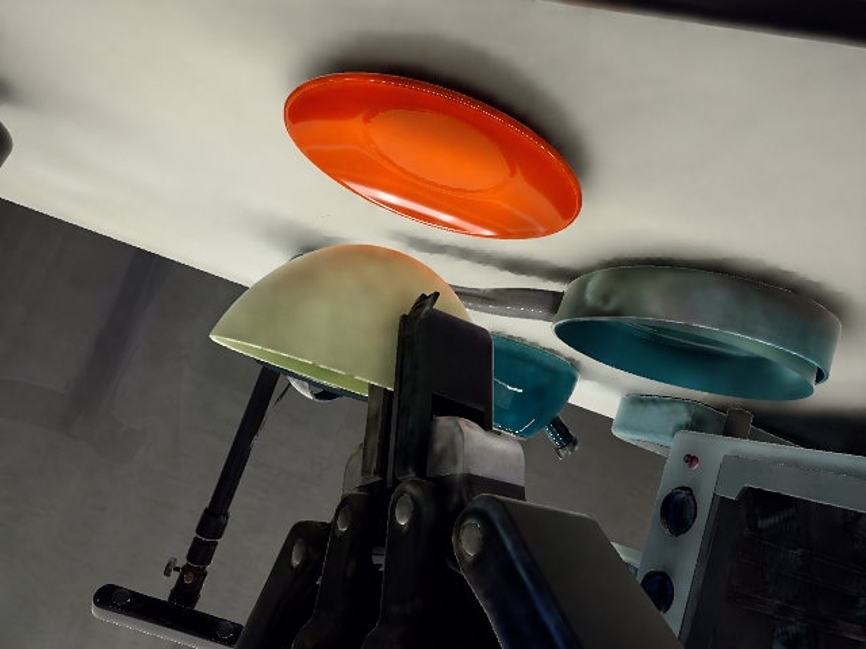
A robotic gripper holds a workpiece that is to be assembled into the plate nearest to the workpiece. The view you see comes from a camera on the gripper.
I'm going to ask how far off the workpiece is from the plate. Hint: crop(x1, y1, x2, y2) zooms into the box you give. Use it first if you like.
crop(120, 0, 630, 510)
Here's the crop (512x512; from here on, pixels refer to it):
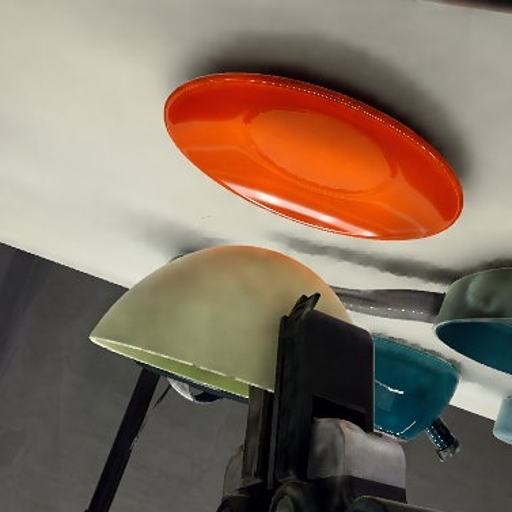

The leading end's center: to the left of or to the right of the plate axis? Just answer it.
Left

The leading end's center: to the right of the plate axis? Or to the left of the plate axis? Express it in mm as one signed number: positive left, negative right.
3

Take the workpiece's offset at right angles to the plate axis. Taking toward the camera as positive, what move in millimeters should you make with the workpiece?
-10 mm

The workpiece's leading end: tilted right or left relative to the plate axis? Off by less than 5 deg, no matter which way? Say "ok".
ok

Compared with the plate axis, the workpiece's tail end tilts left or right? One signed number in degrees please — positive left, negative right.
-1

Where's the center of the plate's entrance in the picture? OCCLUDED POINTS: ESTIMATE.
(315, 177)

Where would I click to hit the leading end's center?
(276, 260)

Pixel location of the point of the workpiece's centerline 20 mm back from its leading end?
(255, 321)

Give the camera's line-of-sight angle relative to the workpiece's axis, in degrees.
74

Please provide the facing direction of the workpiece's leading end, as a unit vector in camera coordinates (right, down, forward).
[0.30, -0.93, 0.19]

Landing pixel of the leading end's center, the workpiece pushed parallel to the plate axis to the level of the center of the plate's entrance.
(311, 161)

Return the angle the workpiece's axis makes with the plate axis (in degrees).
2
